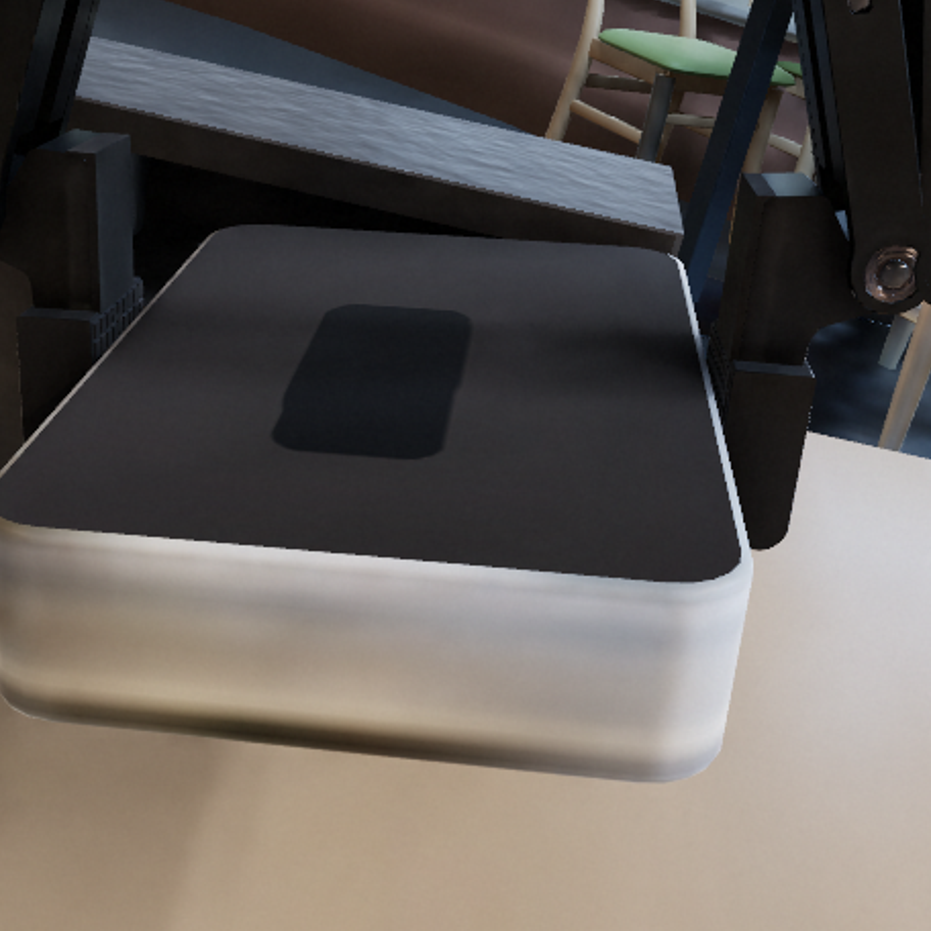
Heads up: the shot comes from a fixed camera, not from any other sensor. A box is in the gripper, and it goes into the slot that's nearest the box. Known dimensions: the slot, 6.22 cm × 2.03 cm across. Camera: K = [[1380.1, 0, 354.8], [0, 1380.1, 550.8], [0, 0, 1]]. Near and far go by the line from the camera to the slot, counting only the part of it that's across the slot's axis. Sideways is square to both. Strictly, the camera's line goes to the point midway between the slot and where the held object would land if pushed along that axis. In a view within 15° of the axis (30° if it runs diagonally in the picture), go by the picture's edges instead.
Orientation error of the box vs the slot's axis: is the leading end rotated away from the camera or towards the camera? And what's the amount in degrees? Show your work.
If it were straight, the box would be seen about 18° from end-on
It's seen about 18° from end-on
Its tail end leans 18 - 18 = 0°
Answer: 0°

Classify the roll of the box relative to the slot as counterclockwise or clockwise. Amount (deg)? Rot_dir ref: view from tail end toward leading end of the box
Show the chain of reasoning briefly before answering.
Across its leading end, its midline runs from (239, 285) to (653, 313)
Matched to the slot, that would run from (241, 253) to (646, 345)
So it's rolled about 9° counterclockwise
Answer: Counterclockwise, 9°

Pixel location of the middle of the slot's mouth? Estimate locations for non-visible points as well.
(299, 268)

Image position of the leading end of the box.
(442, 299)

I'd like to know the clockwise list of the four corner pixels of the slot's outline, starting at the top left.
(82, 141), (545, 247), (508, 392), (69, 288)

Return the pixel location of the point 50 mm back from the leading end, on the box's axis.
(398, 453)

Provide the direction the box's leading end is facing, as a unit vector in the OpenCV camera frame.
[0.14, -0.46, 0.87]

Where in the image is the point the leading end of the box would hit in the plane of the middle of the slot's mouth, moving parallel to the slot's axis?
(444, 293)
